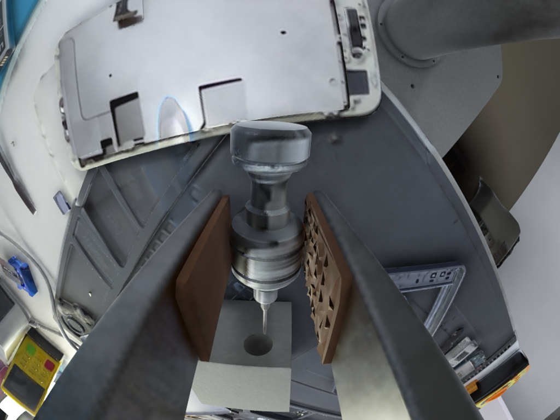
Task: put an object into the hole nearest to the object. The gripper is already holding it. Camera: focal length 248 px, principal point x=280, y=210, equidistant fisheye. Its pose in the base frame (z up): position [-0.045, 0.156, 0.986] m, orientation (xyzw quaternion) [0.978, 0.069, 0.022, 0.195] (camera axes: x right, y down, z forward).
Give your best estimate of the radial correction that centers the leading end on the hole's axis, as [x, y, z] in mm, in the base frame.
[-3.4, -0.5, 1.6]

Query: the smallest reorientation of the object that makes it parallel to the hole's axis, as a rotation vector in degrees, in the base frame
[-4, -1, 4]

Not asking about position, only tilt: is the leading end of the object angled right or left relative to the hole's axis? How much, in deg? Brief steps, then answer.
Leading end at x=264, y=334
50 mm back along its center line: x=267, y=250
If it were straight, that would be at x=257, y=245
The difference has a component of 8.3 px right
At about 2.84 px/mm, that's 8.3 / 2.84 = 2.9 mm
Its tail end leans asin(2.9 / 50) = 3° that way, so its leading end points left
Final answer: left, 3 degrees

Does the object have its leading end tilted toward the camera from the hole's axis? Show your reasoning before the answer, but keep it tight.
If it were straight, the object would be seen about 39° from end-on
It's seen about 35° from end-on
Its tail end leans 39 - 35 = 4° toward the camera, so its leading end points away from the camera
Final answer: no
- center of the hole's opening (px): x=258, y=344
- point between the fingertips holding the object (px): x=267, y=226
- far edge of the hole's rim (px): x=257, y=333
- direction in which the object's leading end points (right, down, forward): [-0.06, 0.89, 0.45]
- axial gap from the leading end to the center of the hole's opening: 6.3 mm
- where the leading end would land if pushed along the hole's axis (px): x=265, y=341
